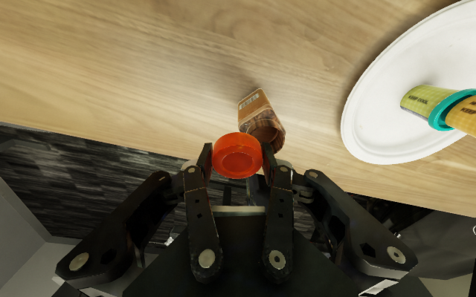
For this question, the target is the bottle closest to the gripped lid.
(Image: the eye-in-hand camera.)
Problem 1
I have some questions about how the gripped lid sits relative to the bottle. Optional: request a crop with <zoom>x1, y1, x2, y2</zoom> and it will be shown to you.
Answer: <zoom>170, 80, 310, 220</zoom>
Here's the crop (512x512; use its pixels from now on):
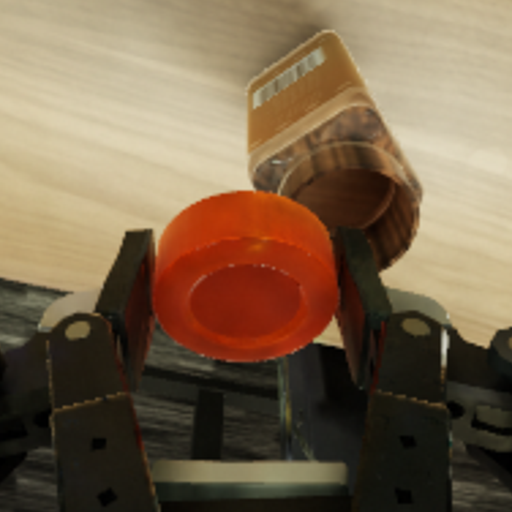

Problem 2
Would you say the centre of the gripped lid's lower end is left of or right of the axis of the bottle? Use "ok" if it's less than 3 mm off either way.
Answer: Left

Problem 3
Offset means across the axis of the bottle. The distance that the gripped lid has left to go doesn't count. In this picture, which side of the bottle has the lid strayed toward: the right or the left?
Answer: It has strayed toward the left.

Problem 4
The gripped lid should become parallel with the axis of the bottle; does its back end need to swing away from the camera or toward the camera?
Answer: Toward

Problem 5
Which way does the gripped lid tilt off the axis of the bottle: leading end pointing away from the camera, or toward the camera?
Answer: Toward

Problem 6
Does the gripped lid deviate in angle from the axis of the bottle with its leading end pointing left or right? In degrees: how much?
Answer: 0°
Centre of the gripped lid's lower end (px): (244, 260)
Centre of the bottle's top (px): (349, 226)
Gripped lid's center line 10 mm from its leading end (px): (245, 288)
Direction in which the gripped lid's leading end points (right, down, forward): [-0.03, -0.68, 0.73]
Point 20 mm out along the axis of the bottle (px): (361, 272)
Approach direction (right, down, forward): [0.00, -0.57, 0.82]
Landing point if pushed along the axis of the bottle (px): (244, 237)
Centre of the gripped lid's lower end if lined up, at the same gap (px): (355, 249)
